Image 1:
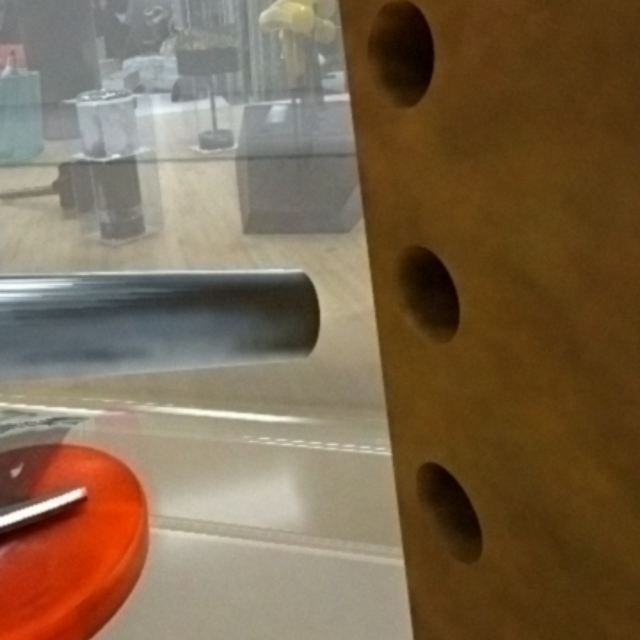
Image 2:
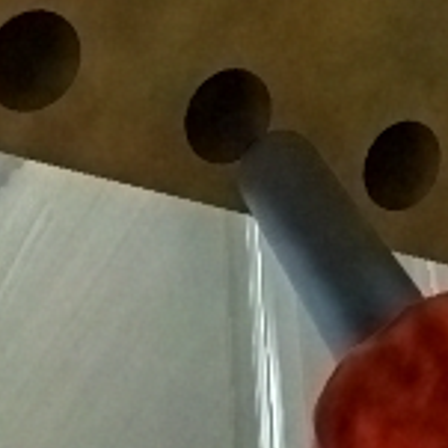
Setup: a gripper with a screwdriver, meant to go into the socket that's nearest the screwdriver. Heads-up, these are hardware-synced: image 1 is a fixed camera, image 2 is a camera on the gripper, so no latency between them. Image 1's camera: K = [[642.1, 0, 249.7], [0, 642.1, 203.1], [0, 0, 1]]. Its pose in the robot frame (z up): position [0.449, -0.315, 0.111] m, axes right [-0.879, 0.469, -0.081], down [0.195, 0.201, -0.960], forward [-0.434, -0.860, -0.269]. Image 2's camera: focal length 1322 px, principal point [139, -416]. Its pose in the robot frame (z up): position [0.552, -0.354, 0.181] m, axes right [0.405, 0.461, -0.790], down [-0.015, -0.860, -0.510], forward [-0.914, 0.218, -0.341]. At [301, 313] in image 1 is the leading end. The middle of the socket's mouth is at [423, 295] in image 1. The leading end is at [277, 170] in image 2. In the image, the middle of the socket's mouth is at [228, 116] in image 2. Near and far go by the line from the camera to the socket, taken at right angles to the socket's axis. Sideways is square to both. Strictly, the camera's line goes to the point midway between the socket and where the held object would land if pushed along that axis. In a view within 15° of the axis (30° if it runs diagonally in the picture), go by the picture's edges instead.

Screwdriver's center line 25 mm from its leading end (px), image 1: [72, 324]
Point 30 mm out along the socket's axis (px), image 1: [194, 361]
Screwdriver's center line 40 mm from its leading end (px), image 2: [406, 369]
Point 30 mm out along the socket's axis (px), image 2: [347, 229]
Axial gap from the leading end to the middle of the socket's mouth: 17.0 mm
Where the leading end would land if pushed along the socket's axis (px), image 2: [216, 111]
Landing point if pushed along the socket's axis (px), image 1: [423, 279]
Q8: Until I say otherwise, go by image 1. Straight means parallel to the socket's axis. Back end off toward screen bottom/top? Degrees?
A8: Toward screen top, 11°
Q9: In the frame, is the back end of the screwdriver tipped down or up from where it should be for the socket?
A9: up
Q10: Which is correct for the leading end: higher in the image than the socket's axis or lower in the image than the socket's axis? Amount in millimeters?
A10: Higher, 1.9 mm
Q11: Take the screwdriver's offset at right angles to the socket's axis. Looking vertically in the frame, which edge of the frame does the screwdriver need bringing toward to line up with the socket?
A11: The bottom edge
